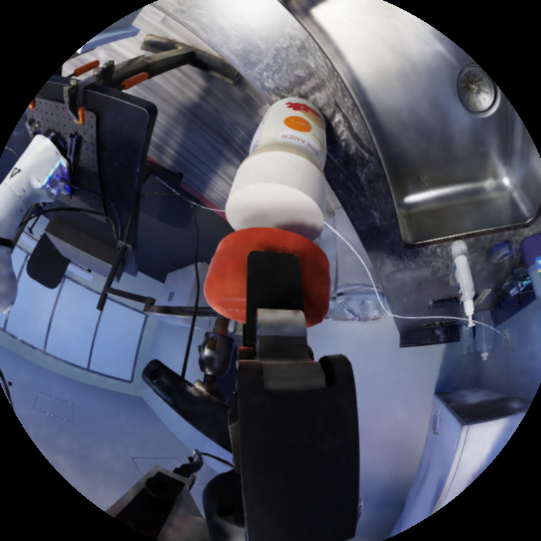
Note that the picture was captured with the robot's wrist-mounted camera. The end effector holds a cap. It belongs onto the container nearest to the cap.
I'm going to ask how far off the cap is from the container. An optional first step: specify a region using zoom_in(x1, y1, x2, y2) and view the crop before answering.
zoom_in(200, 150, 370, 320)
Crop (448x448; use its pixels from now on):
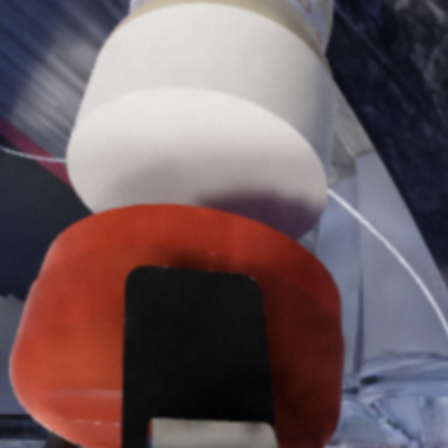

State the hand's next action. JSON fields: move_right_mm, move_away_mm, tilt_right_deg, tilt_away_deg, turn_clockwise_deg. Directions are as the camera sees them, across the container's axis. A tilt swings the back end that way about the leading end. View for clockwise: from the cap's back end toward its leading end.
{"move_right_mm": -4.1, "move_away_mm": -11.2, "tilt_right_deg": 0, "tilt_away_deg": 4, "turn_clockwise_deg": 0}

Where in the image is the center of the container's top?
[194, 189]

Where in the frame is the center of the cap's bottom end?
[190, 302]

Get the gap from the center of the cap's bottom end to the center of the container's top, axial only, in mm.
25.4 mm

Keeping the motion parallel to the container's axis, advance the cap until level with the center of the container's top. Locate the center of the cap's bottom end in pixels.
[205, 218]

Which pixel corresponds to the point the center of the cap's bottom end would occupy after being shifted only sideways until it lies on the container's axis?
[176, 277]
